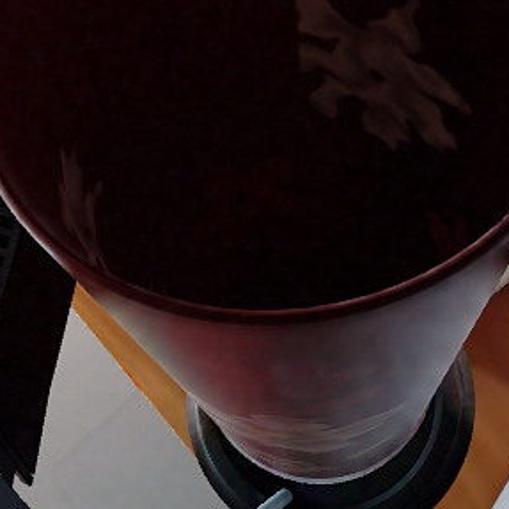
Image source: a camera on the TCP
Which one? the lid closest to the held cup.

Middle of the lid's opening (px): (324, 392)
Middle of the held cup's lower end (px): (318, 373)
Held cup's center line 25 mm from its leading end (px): (315, 348)
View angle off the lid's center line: 9 degrees
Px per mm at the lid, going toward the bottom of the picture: 3.3
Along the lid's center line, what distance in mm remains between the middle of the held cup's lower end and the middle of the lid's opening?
Unclear from nearly end-on: probably 0 to 21 mm. A side view would help.
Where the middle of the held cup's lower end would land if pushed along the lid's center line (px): (322, 379)
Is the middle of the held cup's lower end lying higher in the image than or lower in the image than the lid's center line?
Higher
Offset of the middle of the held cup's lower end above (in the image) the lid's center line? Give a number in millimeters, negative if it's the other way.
+4
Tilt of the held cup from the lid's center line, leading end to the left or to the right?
Left
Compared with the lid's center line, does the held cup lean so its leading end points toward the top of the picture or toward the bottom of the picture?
Down
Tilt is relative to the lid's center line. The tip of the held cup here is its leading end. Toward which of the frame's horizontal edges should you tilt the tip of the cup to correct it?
Toward the top edge
